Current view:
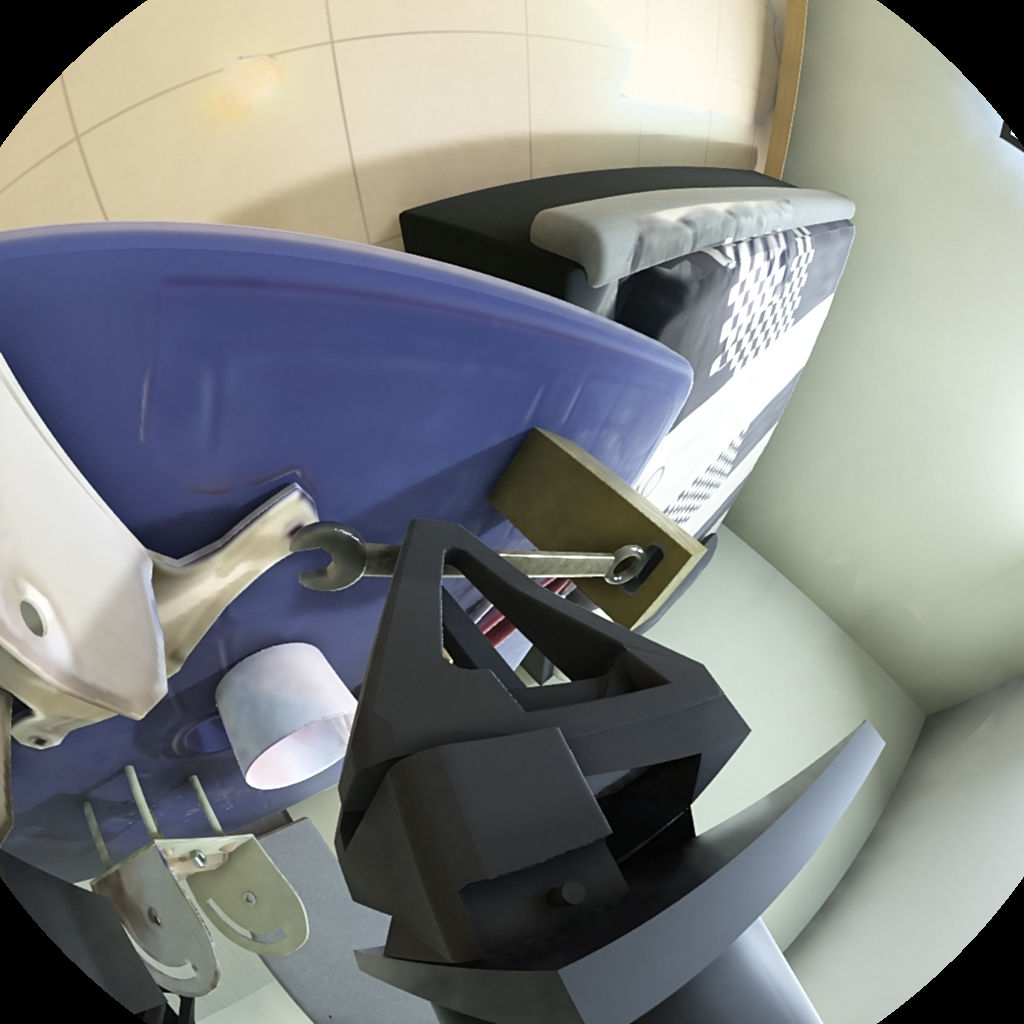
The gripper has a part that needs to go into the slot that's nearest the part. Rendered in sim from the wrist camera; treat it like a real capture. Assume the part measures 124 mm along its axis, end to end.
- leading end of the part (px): (641, 564)
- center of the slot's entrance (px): (642, 568)
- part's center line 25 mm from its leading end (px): (591, 565)
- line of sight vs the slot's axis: 17°
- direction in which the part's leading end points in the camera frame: [0.87, 0.07, 0.48]
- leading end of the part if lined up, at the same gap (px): (641, 569)
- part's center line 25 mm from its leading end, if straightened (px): (619, 570)
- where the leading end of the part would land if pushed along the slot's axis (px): (641, 564)

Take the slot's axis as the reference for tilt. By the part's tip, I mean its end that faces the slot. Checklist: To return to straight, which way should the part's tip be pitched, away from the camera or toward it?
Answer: The tip should be pitched 26° away from the camera.

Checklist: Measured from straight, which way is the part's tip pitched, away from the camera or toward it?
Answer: The tip is pitched 26° toward the camera.

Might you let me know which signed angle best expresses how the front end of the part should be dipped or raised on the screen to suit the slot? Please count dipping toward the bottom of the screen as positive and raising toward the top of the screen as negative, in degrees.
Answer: -11°

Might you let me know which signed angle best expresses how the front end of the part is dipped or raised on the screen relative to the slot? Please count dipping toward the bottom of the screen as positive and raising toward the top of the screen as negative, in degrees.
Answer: +11°
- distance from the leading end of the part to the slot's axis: 1.6 mm
